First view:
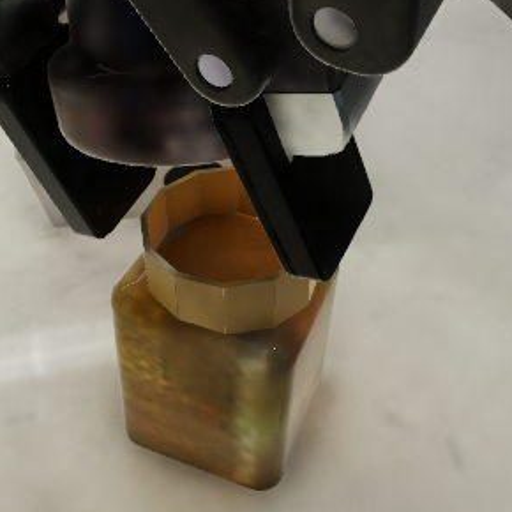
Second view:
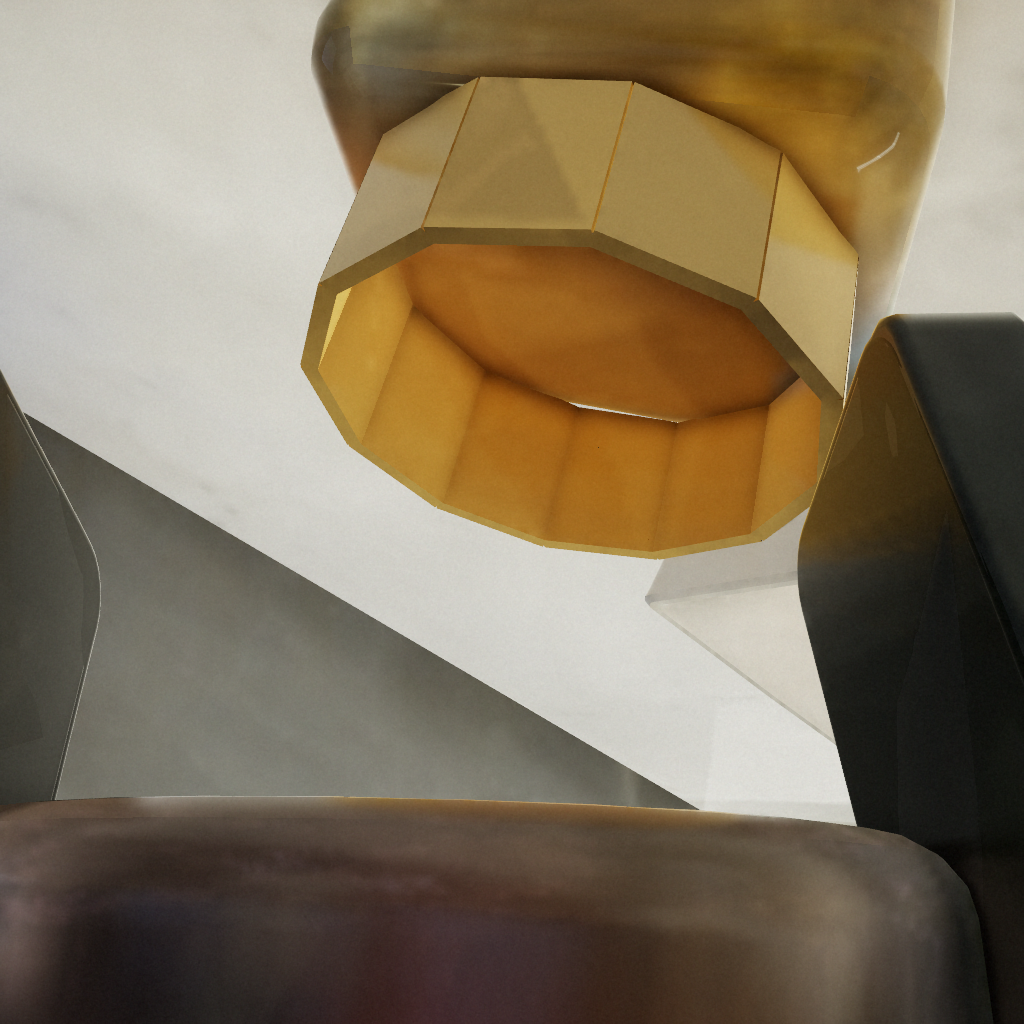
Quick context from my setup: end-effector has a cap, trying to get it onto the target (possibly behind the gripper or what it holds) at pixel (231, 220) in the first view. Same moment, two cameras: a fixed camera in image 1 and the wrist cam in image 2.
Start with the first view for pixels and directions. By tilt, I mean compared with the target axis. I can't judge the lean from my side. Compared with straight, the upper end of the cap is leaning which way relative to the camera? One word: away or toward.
away
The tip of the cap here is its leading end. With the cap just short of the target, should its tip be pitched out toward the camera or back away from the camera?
Back away from the camera
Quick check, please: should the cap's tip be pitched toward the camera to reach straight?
No
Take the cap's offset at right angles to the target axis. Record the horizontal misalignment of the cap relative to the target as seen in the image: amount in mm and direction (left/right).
7 mm left
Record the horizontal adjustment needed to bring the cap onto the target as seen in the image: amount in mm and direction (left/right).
7 mm right
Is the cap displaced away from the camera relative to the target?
No
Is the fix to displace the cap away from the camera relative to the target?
Yes
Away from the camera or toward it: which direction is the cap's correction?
Away from the camera.
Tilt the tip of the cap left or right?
Left
